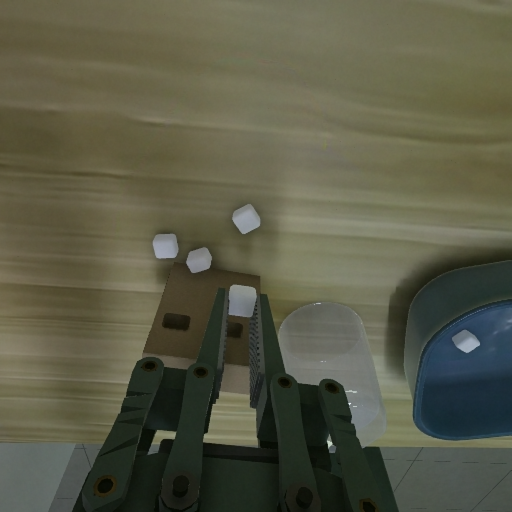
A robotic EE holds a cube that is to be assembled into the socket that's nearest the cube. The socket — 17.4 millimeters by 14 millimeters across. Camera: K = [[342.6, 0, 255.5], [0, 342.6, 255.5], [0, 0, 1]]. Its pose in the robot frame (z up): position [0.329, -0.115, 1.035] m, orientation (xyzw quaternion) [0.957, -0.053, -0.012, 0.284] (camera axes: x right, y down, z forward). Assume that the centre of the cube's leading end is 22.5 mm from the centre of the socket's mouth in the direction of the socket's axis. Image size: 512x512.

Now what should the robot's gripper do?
Tilt the cube's tail end 3° right and 9° closer to the camera, pivoting on its leading end. Shift the cube 3.1 mm left and 6.4 mm farther from the camera. Then push it straight in.
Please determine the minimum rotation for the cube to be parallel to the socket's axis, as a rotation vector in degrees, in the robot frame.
[9, -3, -1]
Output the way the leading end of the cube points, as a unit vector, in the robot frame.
[-0.28, -0.95, 0.16]
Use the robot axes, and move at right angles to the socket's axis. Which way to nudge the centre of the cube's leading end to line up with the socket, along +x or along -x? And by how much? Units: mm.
2.2 mm -x
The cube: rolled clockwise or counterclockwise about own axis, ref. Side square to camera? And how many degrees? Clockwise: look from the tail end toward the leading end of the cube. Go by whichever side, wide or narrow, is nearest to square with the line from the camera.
5° counterclockwise
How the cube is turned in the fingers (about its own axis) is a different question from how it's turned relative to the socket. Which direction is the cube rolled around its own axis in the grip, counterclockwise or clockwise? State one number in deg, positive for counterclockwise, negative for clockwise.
0
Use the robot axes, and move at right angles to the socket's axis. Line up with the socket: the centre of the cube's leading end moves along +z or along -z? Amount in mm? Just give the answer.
6.7 mm -z
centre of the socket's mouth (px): [230, 329]
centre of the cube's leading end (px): [239, 312]
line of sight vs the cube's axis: 57°
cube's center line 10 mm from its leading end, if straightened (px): [242, 299]
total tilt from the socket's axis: 9°
